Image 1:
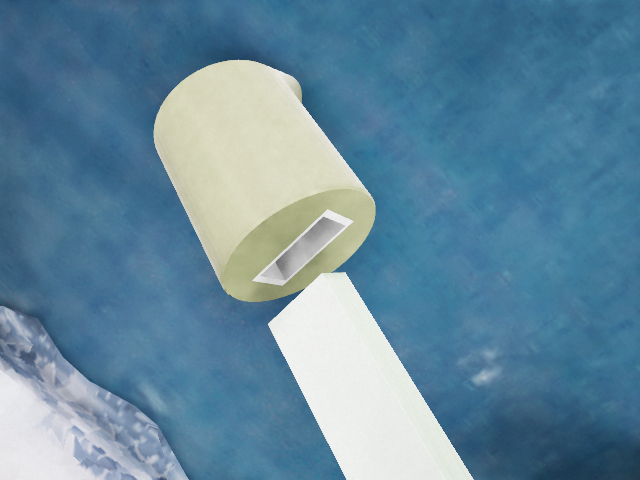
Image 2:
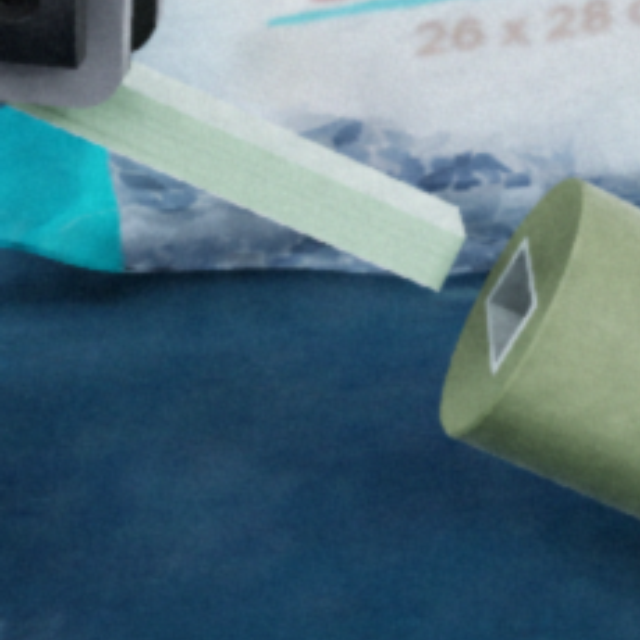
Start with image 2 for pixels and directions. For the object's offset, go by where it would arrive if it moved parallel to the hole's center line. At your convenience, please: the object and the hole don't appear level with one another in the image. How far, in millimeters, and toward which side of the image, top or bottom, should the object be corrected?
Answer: Toward the bottom, 3.1 mm
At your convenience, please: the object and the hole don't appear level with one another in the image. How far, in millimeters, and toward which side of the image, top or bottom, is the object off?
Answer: Toward the top, 3.1 mm
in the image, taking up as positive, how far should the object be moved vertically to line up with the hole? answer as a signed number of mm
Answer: -3.1 mm
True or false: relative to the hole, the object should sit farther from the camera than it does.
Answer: False
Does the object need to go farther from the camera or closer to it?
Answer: Closer to the camera, by 3.8 mm.
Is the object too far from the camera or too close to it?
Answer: Too far from the camera, by 3.8 mm.
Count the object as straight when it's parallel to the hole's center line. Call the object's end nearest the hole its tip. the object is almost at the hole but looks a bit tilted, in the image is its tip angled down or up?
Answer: its tip is angled up.
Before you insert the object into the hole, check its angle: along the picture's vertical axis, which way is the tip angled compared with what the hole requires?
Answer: Up
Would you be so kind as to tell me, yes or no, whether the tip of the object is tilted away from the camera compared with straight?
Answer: No
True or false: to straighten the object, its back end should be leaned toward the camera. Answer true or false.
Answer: true
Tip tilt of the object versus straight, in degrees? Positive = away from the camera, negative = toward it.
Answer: -3°
